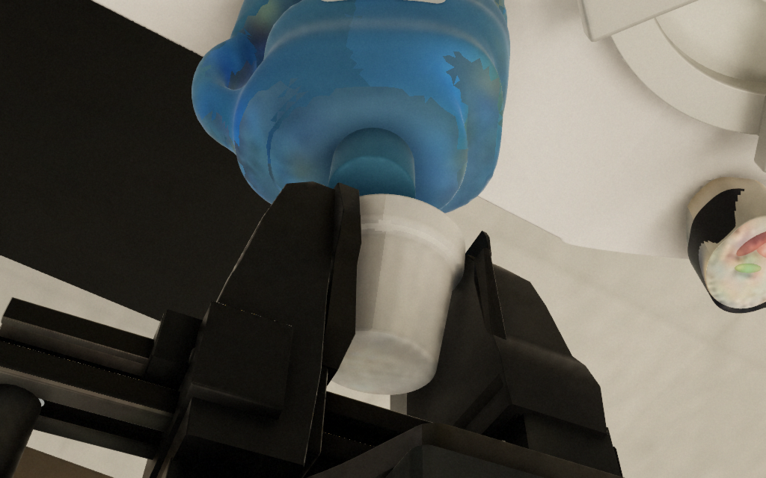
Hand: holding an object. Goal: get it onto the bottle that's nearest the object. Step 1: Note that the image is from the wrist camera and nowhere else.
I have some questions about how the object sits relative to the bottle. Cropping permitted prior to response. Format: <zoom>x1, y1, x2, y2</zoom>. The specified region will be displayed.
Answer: <zoom>200, 40, 550, 390</zoom>
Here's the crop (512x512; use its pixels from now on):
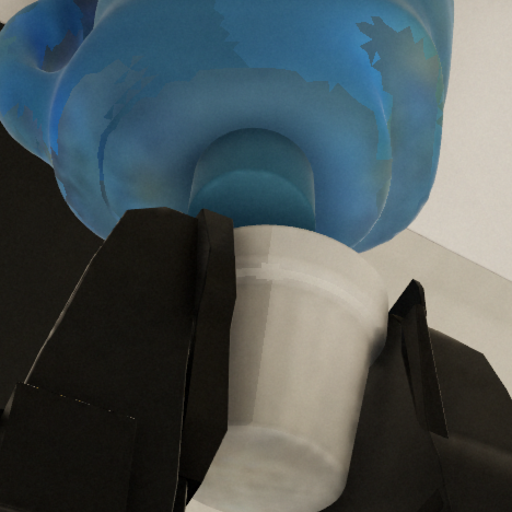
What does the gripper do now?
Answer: Swing the object's tail end 6 deg right and 20 deg towards the camera, pivoting on its leading end. Shift the object 4 mm left and 4 mm towards the camera. Then slide it straight on.
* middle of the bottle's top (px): [250, 229]
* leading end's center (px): [280, 294]
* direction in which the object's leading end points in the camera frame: [0.12, -0.78, 0.62]
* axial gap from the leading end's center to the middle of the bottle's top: 8 mm
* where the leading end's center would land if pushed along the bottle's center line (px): [280, 261]
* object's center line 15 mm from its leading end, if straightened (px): [280, 370]
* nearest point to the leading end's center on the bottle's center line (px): [249, 261]
